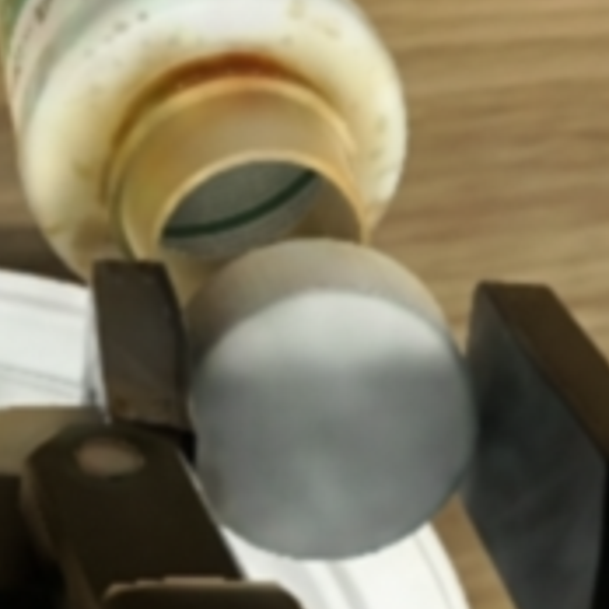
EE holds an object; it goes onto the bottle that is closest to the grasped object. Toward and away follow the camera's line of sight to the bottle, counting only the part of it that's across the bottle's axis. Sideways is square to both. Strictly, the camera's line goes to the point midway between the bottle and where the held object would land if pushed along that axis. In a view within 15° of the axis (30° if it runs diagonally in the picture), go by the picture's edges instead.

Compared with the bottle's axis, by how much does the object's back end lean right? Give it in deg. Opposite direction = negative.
0
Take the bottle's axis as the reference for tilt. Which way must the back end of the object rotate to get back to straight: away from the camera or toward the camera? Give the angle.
Away from the camera, 10°
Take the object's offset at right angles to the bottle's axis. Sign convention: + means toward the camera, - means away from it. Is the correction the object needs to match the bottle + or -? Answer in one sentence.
The correction is +.
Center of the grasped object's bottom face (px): (307,374)
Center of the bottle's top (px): (259,252)
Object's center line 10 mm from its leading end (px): (327,424)
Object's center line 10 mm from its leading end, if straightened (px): (334,440)
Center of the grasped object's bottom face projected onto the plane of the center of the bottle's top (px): (288,328)
